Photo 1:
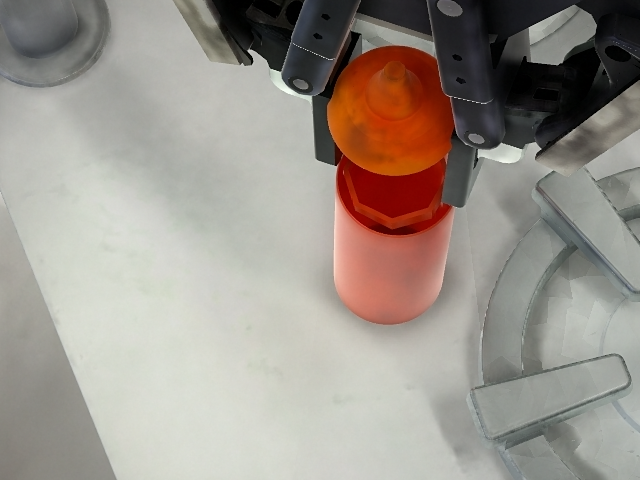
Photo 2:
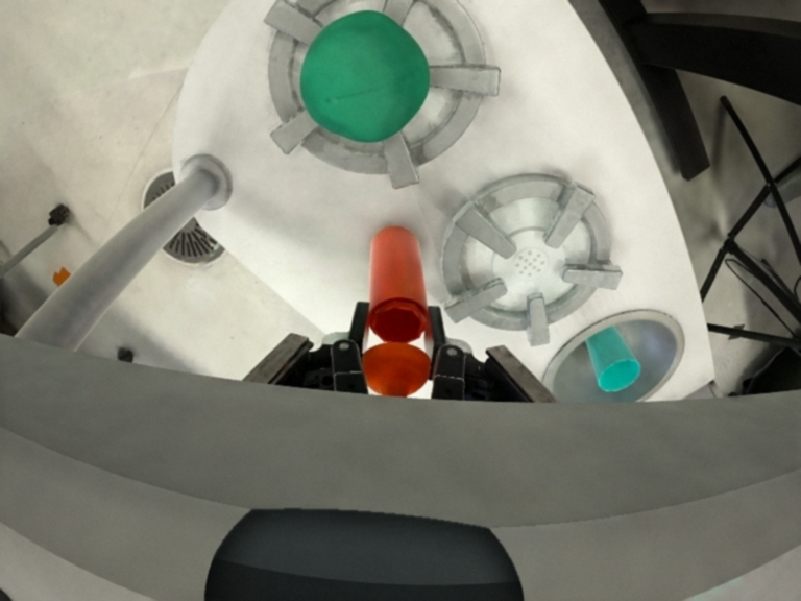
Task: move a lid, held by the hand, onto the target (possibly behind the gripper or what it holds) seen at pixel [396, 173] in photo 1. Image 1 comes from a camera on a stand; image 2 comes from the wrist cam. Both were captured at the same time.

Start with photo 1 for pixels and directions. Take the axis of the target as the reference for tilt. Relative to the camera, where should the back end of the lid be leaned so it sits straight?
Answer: Away from the camera

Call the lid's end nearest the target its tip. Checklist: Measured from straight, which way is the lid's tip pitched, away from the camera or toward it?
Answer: The tip is pitched 4° away from the camera.

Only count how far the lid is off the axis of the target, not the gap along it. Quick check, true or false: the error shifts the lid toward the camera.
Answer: False

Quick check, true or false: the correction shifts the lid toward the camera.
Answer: True

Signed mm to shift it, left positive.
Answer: 0.9 mm
